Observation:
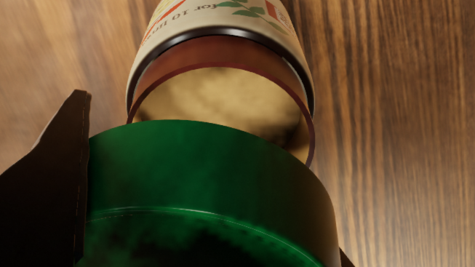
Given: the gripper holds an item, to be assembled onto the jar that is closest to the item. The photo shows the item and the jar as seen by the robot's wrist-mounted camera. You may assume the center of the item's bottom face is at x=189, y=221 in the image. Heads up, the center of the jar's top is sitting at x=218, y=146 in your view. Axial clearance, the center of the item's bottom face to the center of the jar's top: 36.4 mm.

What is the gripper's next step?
Swing the item's back end 3° right and 10° towards the camera, pivoting on its leading end. Shift the item 6.9 mm right and 4.6 mm away from the camera. Then guide it straight on.

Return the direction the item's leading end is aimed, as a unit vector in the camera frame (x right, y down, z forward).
[0.11, -0.59, 0.80]

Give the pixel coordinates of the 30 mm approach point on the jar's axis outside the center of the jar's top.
x=217, y=218

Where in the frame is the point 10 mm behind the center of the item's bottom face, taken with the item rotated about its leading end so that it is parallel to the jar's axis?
x=186, y=256

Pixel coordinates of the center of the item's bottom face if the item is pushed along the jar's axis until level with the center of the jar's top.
x=196, y=132
